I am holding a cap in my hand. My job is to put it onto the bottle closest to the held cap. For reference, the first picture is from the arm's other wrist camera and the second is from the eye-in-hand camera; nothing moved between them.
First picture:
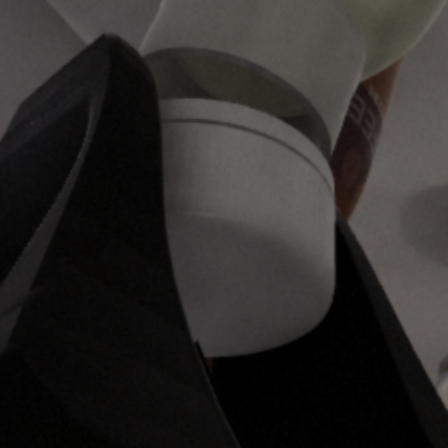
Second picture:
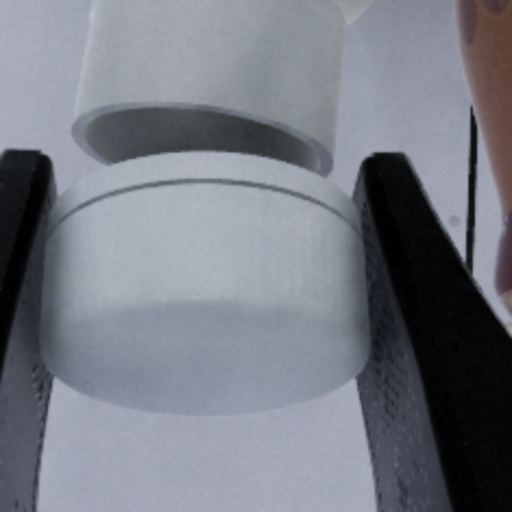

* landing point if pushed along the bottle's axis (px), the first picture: x=223, y=135
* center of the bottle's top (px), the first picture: x=223, y=125
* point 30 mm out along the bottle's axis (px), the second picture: x=170, y=388

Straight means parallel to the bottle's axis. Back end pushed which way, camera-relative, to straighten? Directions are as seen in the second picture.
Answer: Away from the camera.

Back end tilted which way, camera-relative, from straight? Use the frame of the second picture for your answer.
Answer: Toward the camera.
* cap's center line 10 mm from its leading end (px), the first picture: x=193, y=247
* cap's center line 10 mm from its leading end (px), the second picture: x=204, y=310
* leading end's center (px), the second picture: x=204, y=238

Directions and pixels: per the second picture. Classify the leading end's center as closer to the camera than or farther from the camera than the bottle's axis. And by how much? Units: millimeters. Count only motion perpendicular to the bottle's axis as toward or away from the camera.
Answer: 1.6 mm farther
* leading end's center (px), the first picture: x=199, y=190
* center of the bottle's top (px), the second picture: x=201, y=153

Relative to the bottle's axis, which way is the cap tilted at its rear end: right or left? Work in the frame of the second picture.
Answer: right
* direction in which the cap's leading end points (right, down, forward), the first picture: [0.08, -0.75, 0.66]
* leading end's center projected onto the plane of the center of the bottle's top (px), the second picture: x=214, y=159
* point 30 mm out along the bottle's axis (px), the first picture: x=148, y=298
